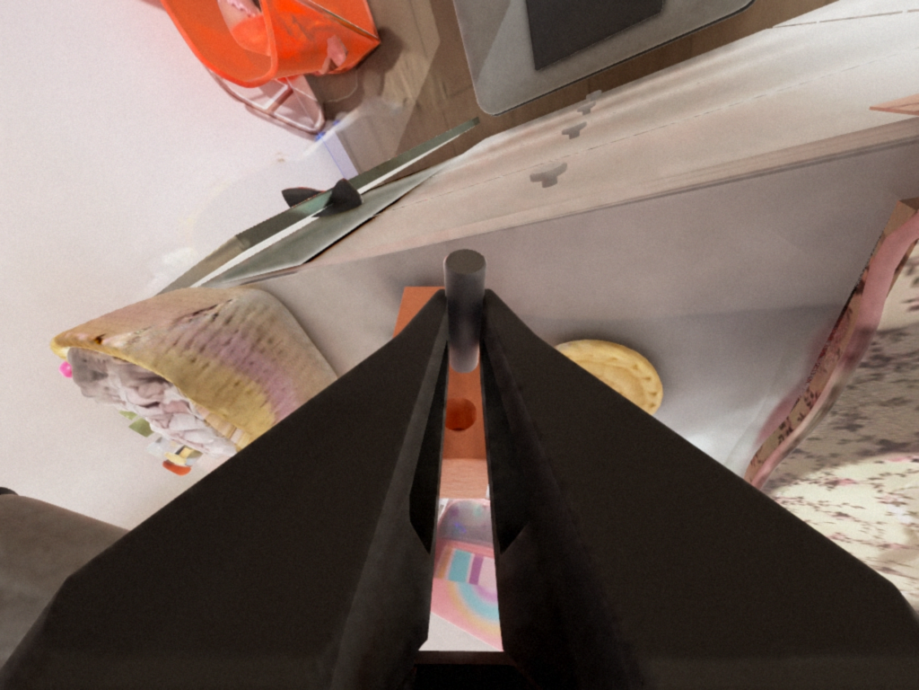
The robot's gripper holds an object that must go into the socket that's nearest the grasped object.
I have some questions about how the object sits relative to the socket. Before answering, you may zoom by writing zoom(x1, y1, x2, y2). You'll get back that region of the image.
zoom(380, 260, 580, 460)
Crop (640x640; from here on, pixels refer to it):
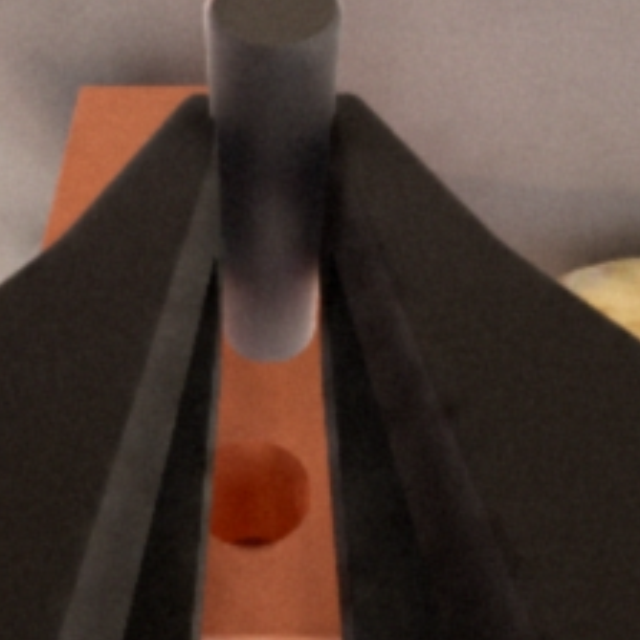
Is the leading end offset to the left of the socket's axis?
no
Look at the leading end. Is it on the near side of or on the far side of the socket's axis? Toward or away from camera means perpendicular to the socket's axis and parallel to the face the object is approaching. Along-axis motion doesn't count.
far side
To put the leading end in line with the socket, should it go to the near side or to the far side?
near side
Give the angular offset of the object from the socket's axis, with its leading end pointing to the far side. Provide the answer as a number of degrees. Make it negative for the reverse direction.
8.1
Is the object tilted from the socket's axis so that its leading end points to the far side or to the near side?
far side
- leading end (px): [268, 330]
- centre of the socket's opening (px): [250, 491]
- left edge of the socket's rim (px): [189, 491]
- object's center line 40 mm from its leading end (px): [273, 52]
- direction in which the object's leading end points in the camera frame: [0.00, 0.58, 0.81]
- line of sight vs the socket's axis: 30.4°
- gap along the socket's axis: 23.9 mm
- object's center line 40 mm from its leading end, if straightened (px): [270, 9]
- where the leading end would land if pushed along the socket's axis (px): [267, 448]
